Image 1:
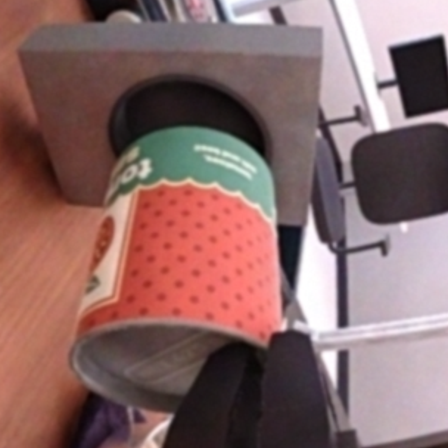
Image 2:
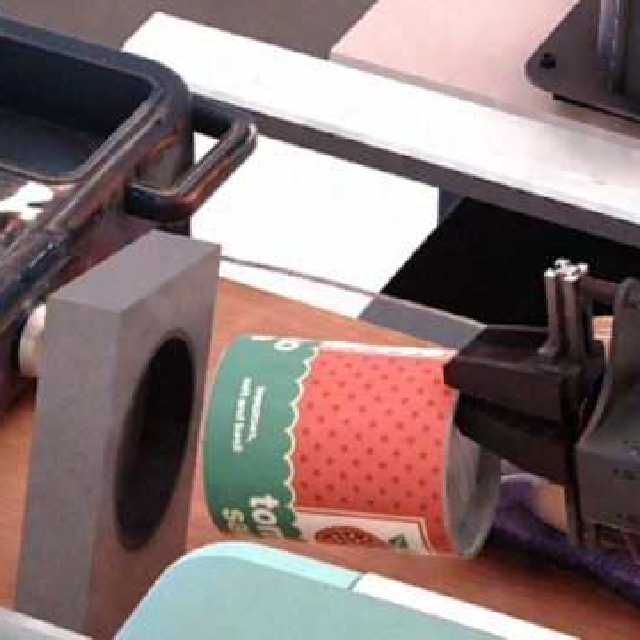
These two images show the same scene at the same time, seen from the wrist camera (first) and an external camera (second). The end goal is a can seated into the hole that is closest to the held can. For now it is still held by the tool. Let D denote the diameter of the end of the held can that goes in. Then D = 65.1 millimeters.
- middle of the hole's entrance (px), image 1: [188, 146]
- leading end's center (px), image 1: [192, 190]
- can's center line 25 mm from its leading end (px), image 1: [187, 237]
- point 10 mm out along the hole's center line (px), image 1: [183, 160]
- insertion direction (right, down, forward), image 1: [0.15, -0.68, 0.72]
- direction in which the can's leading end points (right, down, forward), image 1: [0.01, -0.68, 0.73]
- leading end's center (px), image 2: [234, 434]
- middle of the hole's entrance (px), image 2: [155, 439]
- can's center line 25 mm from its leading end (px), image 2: [308, 441]
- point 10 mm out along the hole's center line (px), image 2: [184, 446]
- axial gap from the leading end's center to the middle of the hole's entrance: 26.1 mm
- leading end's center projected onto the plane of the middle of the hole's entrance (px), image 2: [159, 418]
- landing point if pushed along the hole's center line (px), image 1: [204, 149]
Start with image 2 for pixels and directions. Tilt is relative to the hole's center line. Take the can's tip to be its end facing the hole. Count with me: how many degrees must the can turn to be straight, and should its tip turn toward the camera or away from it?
3 degrees, toward the camera.
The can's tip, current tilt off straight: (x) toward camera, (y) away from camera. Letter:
y
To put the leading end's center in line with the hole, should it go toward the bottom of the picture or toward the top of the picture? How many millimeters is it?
7.1 mm down
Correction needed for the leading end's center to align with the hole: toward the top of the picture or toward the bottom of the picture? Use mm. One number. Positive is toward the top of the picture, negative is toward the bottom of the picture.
-7.1
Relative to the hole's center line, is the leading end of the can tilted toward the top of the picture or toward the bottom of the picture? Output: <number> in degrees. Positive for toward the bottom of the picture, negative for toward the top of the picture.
+7
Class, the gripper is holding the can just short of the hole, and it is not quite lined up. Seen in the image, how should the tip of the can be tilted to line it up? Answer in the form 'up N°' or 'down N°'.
up 7°
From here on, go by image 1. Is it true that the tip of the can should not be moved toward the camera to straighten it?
No
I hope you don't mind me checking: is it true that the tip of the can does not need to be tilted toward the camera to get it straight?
No
